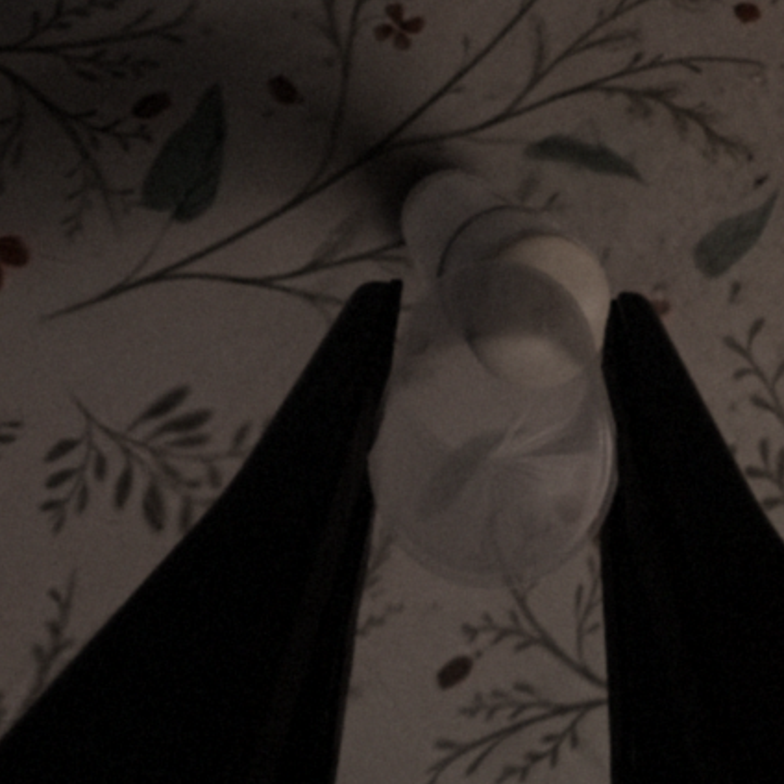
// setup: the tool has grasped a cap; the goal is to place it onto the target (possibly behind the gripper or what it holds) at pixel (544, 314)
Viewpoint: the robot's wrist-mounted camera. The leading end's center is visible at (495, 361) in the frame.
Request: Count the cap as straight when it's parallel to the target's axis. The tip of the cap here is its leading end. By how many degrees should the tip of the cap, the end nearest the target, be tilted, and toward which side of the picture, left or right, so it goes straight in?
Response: 13° to the left

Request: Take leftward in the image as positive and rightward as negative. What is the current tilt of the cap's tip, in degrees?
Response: -13°

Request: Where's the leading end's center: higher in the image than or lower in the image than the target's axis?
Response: Lower

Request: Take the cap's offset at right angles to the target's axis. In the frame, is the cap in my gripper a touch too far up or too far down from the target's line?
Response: down

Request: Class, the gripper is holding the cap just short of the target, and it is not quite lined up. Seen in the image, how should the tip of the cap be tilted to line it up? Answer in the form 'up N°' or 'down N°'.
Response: down 4°
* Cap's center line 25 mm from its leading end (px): (494, 462)
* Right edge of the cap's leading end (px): (595, 362)
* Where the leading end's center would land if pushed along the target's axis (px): (477, 333)
